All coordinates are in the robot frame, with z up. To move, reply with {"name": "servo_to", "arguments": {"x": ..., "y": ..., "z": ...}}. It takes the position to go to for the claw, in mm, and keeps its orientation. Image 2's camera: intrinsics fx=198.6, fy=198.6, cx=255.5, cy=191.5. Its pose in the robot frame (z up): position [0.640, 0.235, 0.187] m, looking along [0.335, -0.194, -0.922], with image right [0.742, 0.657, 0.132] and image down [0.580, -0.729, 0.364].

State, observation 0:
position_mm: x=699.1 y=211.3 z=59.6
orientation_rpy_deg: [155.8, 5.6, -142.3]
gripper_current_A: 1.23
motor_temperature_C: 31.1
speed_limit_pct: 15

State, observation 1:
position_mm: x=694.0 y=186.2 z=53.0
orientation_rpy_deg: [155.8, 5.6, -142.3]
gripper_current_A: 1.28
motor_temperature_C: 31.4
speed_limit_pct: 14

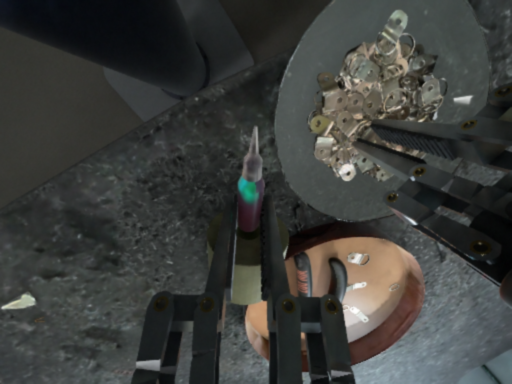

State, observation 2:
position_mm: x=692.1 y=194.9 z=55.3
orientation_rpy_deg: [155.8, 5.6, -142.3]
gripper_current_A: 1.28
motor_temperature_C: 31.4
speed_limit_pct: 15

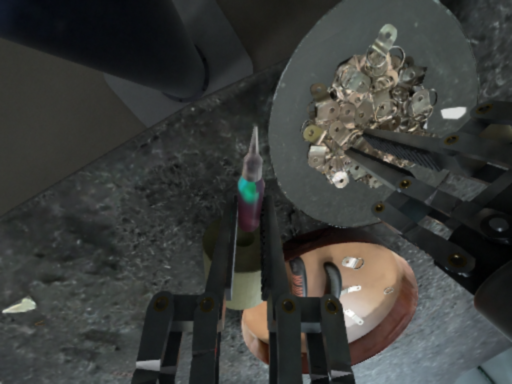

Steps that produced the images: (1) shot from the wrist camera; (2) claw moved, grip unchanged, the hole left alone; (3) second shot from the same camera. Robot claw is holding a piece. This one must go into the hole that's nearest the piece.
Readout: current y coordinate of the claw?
194.9 mm
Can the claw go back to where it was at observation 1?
{"name": "servo_to", "arguments": {"x": 694.0, "y": 186.2, "z": 53.0}}
